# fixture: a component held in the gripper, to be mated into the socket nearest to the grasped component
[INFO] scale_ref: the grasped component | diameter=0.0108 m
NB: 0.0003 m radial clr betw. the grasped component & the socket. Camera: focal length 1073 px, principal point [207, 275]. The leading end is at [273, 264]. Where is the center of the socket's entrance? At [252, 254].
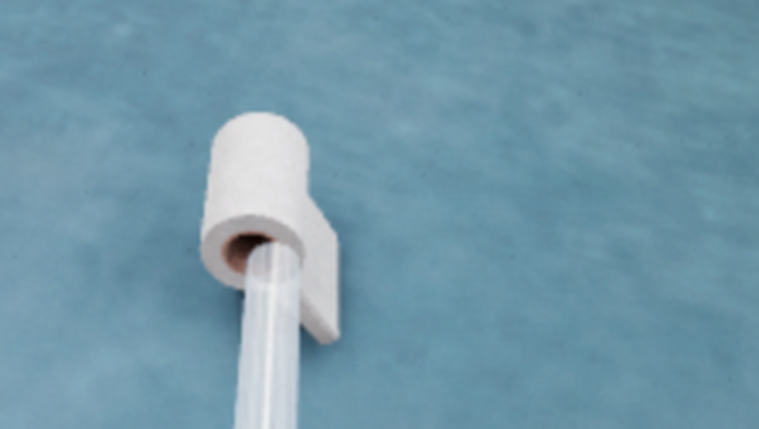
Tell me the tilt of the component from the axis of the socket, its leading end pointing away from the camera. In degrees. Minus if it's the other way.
5.7

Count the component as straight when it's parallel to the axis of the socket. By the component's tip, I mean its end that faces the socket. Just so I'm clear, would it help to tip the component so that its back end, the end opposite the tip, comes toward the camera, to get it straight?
No

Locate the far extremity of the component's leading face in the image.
[272, 284]

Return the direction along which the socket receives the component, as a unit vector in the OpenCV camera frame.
[0.08, -0.69, 0.72]

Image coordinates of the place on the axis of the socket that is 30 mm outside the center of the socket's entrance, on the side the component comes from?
[244, 360]

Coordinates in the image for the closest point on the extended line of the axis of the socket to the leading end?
[252, 261]

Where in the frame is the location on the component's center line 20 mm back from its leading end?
[270, 326]

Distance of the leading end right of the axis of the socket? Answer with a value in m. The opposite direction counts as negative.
0.0045

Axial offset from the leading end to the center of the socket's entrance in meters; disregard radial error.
0.0023 m

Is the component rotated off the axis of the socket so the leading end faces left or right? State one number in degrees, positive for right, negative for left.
0.0

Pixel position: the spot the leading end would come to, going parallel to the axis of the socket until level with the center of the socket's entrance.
[274, 256]

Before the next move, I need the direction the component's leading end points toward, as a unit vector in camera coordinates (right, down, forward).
[0.08, -0.62, 0.78]
